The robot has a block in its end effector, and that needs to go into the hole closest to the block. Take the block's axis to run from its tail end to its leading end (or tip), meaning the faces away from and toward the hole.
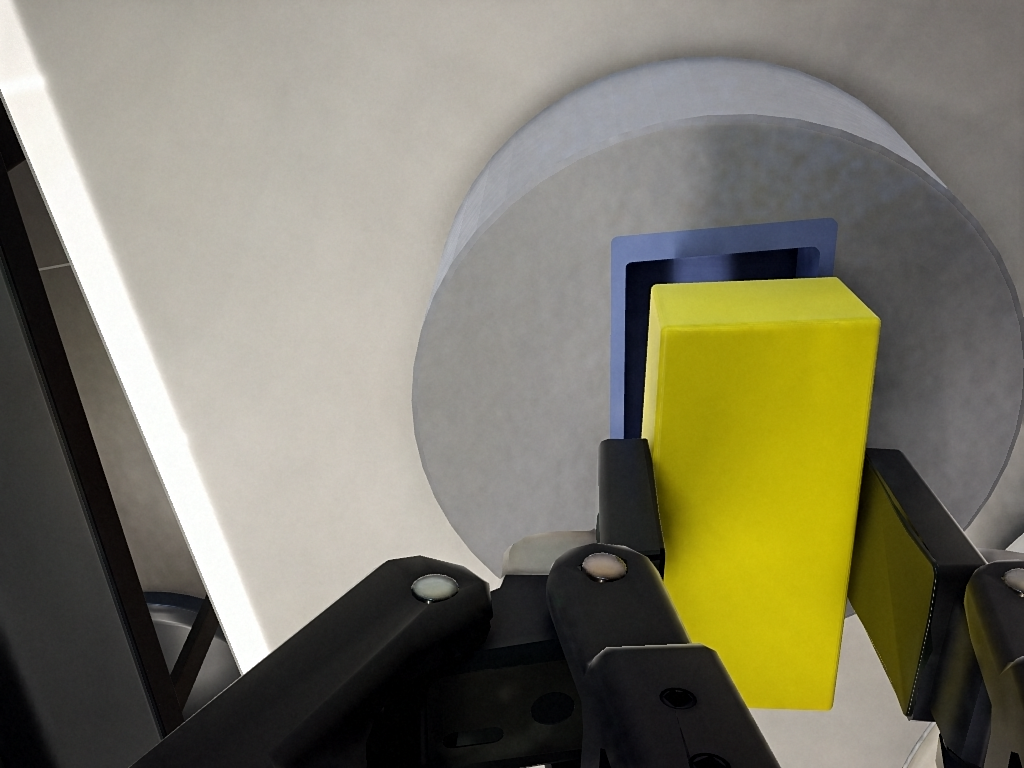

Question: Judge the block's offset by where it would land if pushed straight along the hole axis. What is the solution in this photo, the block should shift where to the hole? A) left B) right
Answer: A
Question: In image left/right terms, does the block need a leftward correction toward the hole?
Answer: Yes
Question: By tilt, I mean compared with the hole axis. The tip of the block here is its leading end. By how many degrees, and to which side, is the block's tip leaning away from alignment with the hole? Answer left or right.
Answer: 2 degrees, left
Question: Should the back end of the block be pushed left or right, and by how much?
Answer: Left, 2°
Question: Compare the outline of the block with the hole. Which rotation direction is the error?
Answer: Clockwise
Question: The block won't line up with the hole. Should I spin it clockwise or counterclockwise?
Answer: Spin it 3° counterclockwise.
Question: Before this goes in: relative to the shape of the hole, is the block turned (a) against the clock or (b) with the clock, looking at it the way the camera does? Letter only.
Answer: b
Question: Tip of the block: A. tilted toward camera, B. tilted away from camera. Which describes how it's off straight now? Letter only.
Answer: B
